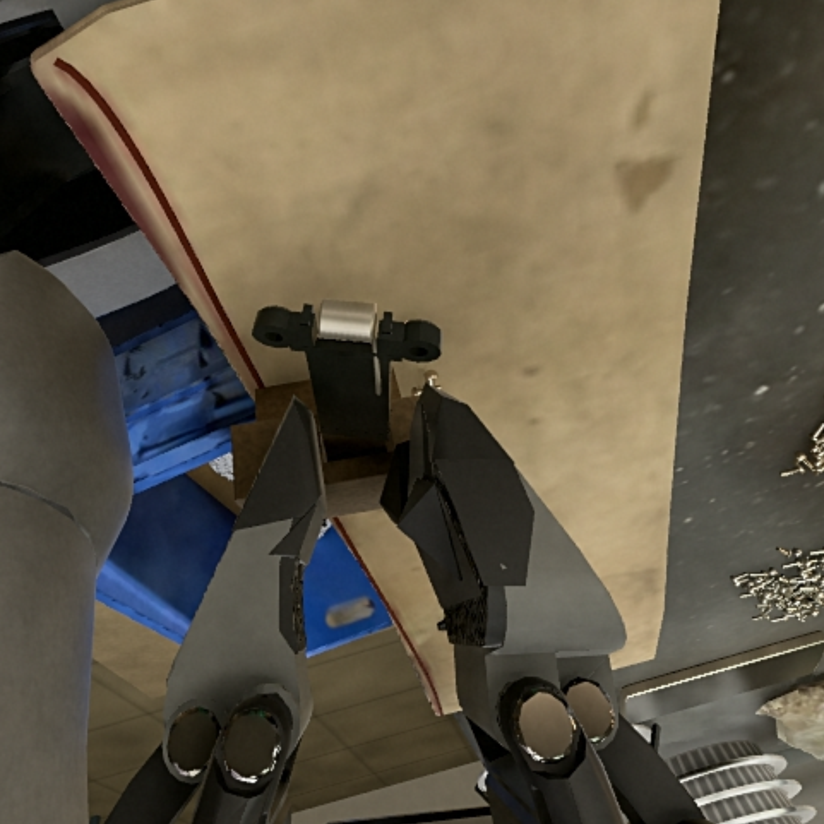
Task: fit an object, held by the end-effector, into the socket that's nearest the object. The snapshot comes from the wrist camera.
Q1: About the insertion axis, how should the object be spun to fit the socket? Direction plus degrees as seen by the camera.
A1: CCW 16°
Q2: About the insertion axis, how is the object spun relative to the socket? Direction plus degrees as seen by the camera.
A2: CW 16°
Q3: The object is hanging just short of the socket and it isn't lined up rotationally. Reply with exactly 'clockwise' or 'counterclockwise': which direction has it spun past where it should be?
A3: clockwise
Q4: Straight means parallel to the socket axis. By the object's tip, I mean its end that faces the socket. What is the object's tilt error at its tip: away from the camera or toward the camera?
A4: The tip is off by 5° toward the camera.
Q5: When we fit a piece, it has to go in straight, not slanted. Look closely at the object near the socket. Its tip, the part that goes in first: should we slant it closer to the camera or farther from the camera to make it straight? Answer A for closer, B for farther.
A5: B
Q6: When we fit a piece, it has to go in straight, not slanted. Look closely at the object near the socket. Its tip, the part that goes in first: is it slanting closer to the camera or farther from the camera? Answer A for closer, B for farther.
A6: A
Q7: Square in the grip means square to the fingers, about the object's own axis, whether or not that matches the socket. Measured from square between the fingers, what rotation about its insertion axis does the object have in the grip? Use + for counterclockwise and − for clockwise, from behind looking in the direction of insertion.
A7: -11°
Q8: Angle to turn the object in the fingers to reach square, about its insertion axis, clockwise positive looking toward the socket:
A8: -11°
